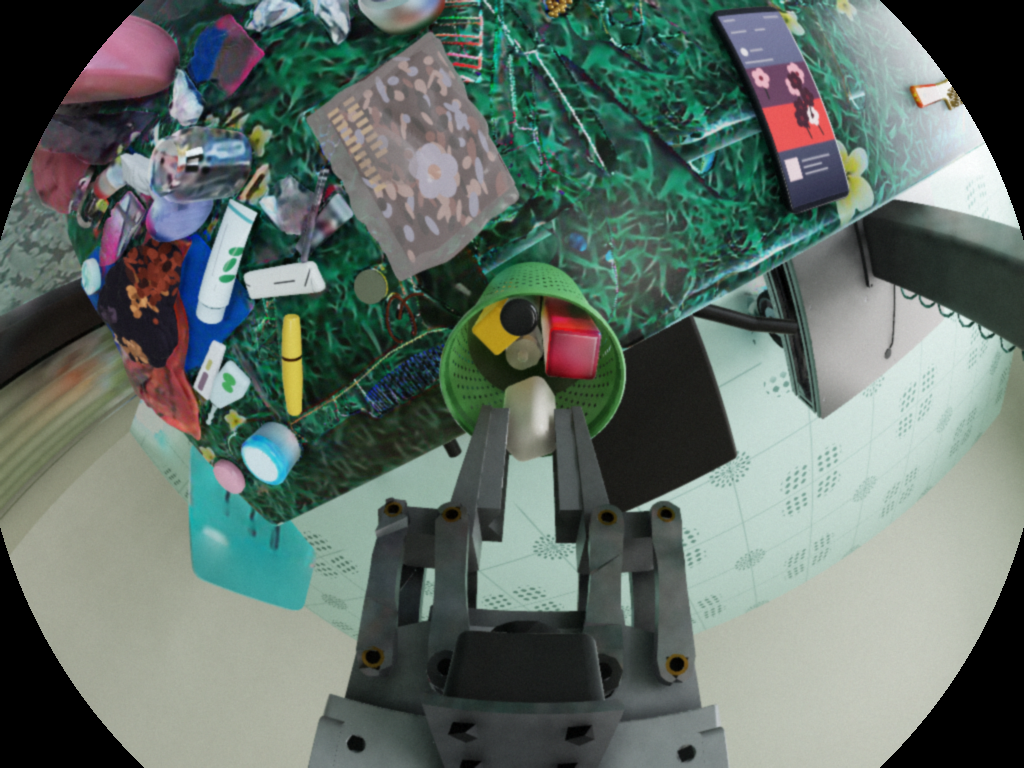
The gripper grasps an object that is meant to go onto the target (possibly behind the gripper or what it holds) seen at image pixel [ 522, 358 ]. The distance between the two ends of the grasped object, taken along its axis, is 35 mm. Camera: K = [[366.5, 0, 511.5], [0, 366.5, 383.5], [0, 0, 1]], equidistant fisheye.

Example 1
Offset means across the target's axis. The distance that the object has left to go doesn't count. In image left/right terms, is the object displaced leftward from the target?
No
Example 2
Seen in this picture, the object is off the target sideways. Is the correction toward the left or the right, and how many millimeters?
Toward the left, 4.7 mm
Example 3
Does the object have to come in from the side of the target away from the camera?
Yes
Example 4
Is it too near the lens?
No
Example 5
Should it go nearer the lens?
Yes
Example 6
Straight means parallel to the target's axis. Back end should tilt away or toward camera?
toward
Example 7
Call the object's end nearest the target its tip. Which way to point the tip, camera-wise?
Away from the camera.
